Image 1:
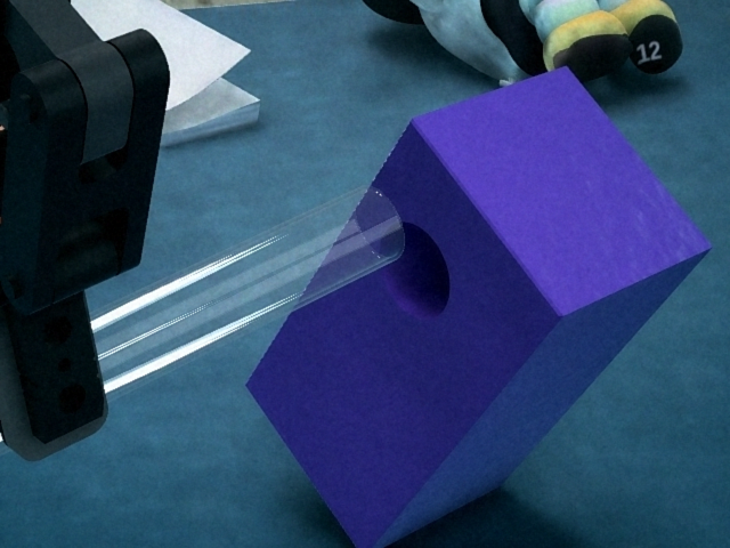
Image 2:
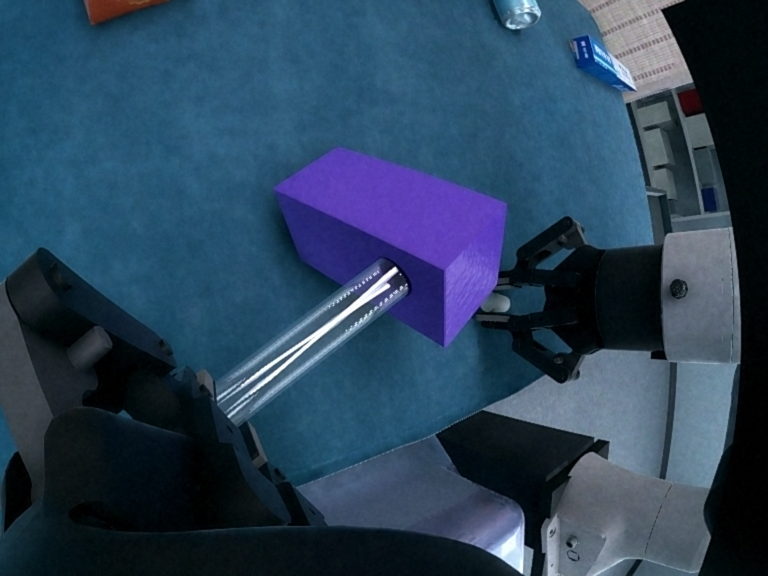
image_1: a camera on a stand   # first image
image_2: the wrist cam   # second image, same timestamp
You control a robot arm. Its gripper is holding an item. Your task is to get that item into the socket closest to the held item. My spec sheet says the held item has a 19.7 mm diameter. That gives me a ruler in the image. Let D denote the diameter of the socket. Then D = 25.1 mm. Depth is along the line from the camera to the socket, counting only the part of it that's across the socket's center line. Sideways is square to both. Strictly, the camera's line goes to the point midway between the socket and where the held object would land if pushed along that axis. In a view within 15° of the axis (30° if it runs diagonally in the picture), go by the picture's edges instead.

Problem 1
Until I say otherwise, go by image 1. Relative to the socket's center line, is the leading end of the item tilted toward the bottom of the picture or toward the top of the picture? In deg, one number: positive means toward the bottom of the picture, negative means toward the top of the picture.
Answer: -4

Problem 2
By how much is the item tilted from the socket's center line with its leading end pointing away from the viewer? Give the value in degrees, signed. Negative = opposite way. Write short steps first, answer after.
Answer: Leading end at (379, 222)
50 mm back along its center line: (209, 304)
If it were straight, that would be at (215, 285)
The difference has a component of 14.2 px away from the viewer
At about 2.4 px/mm, that's 14.2 / 2.4 = 5.9 mm
Its back end leans asin(5.9 / 50) = 7° that way, so its leading end points toward the viewer
Final answer: -7

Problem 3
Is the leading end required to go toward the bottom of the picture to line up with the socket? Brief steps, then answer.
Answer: Leading end at (379, 222), socket at (413, 271)
Gap along the axis ≈ 7.1 mm
Pushed straight in, it lands at (400, 214)
Its miss has a component of 57.6 px toward the top of the picture
Scale that way ≈ 4.11 px/mm
Offset = 57.6 / 4.11 = 14.0 mm
Final answer: Yes
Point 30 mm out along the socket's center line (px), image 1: (321, 308)
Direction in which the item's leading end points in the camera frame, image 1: [0.77, -0.38, 0.51]
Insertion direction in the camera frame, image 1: [0.74, -0.30, 0.61]
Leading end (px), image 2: (393, 276)
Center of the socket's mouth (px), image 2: (391, 276)
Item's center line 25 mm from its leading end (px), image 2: (349, 309)
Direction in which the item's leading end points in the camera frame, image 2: [0.74, -0.57, 0.35]
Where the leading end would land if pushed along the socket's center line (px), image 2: (403, 267)

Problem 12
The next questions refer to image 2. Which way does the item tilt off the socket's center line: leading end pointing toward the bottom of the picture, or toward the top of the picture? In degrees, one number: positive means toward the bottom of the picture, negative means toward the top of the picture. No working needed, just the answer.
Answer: 6
